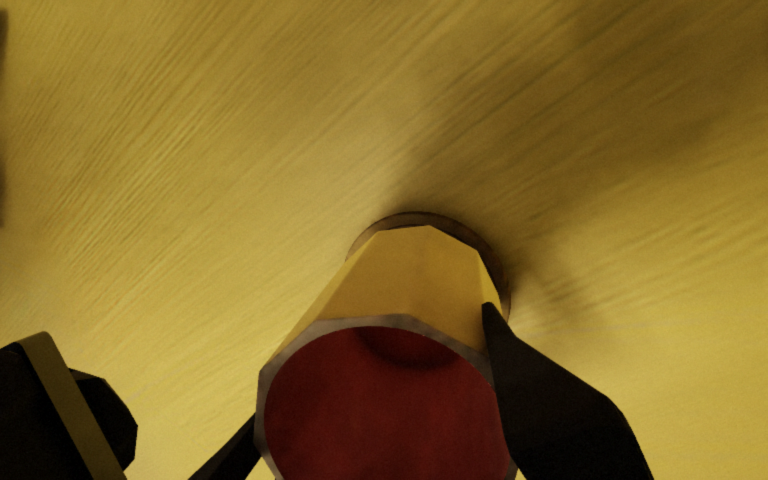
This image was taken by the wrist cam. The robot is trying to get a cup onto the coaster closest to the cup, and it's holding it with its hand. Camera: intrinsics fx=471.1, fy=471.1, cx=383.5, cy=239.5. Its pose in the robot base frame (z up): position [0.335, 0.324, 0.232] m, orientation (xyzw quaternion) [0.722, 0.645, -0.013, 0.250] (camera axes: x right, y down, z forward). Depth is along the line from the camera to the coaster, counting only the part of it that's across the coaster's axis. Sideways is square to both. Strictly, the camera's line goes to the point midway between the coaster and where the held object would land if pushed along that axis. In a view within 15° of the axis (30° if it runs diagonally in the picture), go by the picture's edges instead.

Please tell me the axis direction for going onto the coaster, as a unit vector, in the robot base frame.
[0.00, 0.00, -1.00]
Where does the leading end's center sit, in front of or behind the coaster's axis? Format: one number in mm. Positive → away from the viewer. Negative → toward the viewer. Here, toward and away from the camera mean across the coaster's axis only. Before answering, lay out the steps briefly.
Leading end at (415,301), coaster at (420,296)
Gap along the axis ≈ 23.6 mm
Pushed straight on, it lands at (427,281)
Its miss has a component of 16.9 px toward the viewer
Scale that way ≈ 1.55 px/mm
Offset = 16.9 / 1.55 = 10.9 mm
Answer: -10.9
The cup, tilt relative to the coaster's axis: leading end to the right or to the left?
Left
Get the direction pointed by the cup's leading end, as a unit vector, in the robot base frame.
[0.06, -0.20, -0.98]
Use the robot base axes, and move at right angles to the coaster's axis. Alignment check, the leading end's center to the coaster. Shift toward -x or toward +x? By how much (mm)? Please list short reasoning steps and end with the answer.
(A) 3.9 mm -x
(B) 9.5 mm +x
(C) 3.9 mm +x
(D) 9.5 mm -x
Move to the right ≈ 1.1 mm, along [0.59, 0.81, 0.00]
Move away from the viewer ≈ 10.9 mm, along [0.81, -0.59, 0.00]
x: 1.1 × 0.59 + 10.9 × 0.81 = 9.5 mm
Answer: B
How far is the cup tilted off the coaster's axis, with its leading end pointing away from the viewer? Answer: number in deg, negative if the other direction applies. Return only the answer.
9
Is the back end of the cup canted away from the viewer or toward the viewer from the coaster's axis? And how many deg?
9° toward
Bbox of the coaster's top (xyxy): [341, 213, 509, 371]
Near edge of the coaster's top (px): (463,227)
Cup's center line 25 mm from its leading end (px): (410,323)
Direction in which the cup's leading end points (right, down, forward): [0.16, -0.28, 0.95]
